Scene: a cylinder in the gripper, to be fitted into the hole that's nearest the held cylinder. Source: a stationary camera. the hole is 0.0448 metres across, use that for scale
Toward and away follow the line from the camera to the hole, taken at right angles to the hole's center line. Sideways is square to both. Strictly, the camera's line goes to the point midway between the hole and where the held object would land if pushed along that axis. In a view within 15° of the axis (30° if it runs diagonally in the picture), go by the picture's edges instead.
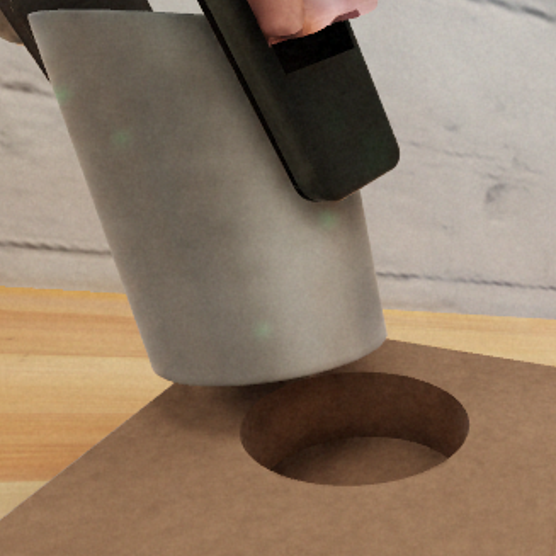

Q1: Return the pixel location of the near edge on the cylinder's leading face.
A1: (271,383)
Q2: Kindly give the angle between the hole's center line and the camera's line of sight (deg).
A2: 56
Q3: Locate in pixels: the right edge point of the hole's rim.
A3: (467,415)
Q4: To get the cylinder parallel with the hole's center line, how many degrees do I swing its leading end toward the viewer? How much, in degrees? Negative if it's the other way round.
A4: -11
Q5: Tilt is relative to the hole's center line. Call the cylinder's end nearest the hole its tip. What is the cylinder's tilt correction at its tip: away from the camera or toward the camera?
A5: The tip needs 11° away from the camera.
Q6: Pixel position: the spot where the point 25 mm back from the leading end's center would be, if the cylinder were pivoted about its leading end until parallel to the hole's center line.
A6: (268,237)
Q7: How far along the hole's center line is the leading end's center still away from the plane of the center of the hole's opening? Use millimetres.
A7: 11.6 mm
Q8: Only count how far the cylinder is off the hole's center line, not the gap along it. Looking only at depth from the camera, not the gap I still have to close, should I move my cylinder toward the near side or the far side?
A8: Toward the near side.
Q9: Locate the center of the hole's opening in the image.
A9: (362,422)
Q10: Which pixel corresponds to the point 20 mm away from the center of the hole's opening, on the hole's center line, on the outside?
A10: (360,342)
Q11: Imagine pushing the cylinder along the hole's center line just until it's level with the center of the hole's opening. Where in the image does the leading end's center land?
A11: (282,394)
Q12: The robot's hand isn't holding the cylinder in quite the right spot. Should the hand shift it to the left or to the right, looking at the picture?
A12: It should shift it to the right.
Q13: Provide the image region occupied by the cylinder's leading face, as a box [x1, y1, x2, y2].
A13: [153, 319, 387, 387]
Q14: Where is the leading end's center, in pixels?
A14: (278,348)
